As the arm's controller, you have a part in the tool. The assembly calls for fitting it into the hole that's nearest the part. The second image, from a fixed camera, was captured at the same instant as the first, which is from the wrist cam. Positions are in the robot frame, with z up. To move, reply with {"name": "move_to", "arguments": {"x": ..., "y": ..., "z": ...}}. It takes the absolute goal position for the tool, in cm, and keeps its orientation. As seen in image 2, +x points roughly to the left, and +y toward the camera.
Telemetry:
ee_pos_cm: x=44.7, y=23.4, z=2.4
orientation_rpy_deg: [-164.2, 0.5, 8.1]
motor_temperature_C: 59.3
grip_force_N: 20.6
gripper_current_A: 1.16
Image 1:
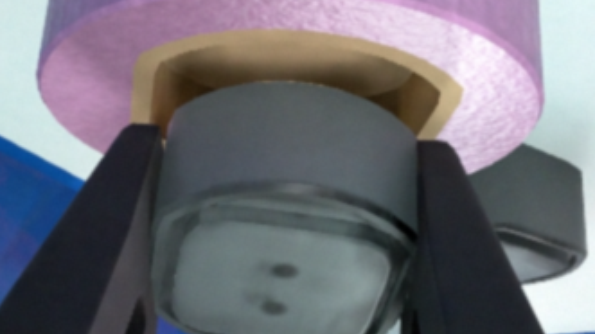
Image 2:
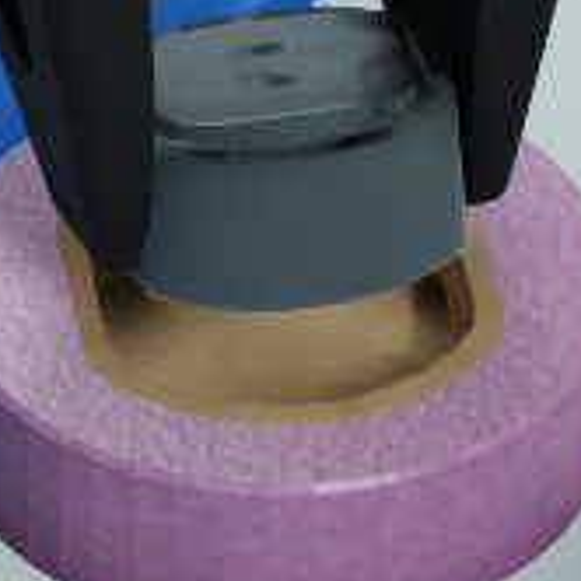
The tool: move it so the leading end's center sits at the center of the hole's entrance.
{"name": "move_to", "arguments": {"x": 44.7, "y": 23.1, "z": 1.9}}

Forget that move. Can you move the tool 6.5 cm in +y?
{"name": "move_to", "arguments": {"x": 44.7, "y": 29.9, "z": 2.4}}

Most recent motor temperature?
59.3 C
